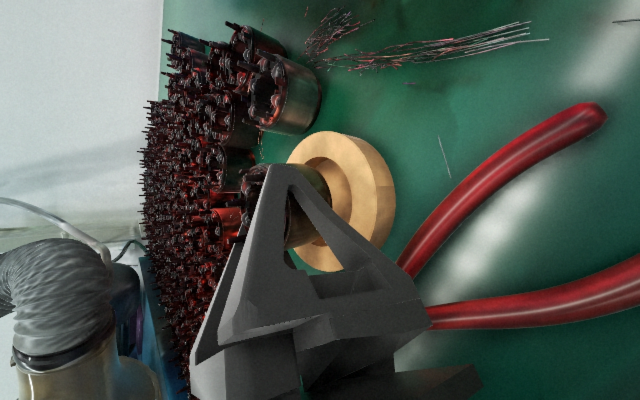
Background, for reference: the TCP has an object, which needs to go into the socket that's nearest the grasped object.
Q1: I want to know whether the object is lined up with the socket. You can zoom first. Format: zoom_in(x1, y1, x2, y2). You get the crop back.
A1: zoom_in(180, 100, 400, 320)
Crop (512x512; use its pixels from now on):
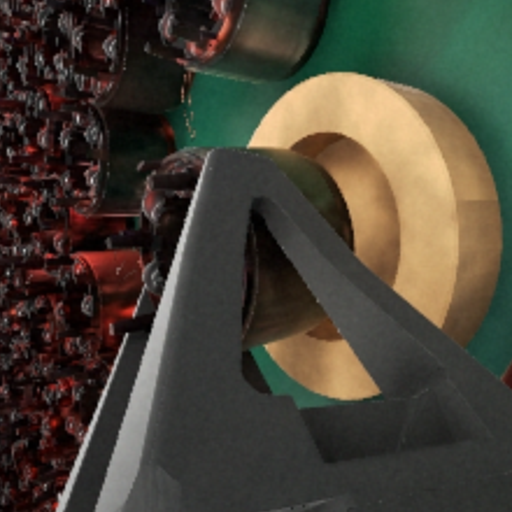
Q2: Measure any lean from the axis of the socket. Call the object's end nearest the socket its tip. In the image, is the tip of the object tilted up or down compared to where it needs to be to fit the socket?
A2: up
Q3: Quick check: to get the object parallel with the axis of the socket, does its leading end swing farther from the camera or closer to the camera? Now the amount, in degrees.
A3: 1 deg farther
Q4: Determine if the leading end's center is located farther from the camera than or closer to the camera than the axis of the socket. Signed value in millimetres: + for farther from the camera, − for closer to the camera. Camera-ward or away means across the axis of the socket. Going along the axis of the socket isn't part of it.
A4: 7.5
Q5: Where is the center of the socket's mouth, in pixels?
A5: (319, 236)
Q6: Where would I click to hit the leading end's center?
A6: (293, 240)
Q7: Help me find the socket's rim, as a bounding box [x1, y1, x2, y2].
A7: [258, 131, 400, 341]
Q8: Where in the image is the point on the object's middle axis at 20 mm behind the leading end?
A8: (230, 248)
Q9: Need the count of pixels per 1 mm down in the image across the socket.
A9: 3.8
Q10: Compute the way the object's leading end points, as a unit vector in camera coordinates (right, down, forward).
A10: [0.73, -0.10, 0.68]
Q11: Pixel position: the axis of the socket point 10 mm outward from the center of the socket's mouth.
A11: (290, 238)
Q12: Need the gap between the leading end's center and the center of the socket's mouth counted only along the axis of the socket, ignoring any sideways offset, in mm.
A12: 2.8
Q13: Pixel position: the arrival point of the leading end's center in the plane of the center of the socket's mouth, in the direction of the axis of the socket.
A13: (301, 239)
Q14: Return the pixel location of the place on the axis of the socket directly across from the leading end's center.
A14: (311, 237)
